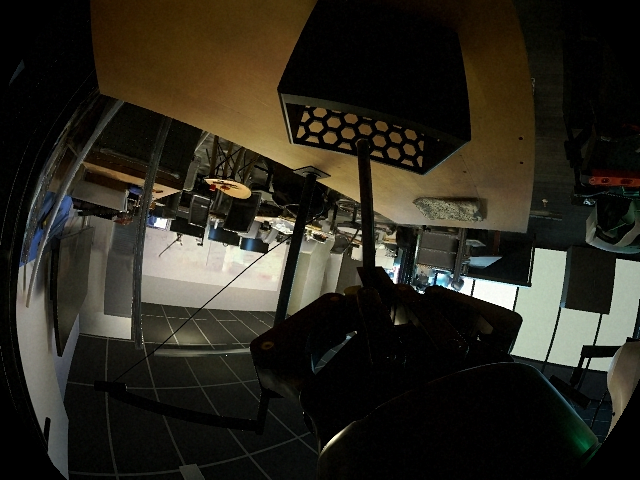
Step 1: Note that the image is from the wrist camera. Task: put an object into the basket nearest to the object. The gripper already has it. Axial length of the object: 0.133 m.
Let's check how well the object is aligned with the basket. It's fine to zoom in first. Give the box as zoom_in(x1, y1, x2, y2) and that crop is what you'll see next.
zoom_in(190, 0, 530, 340)
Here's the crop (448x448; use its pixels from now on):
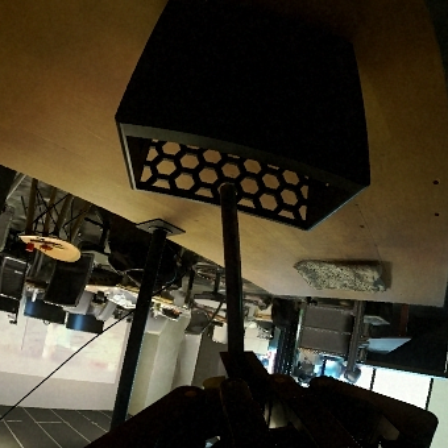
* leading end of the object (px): x=227, y=186
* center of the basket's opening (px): x=233, y=185
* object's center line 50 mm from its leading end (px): x=233, y=269
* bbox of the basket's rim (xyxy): [125, 135, 353, 229]
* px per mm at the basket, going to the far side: 0.8
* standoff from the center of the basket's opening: 2 mm
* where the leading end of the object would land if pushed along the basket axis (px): x=227, y=182
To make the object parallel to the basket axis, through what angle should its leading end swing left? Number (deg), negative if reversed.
-13
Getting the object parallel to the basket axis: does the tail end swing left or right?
left
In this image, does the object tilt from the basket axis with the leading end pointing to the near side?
yes
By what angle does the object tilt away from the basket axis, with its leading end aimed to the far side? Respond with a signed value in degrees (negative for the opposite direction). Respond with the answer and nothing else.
-4
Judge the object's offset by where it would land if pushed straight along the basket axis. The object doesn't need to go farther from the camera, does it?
Yes, it does.
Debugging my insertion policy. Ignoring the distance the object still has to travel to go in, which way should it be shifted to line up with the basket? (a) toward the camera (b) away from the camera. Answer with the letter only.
b
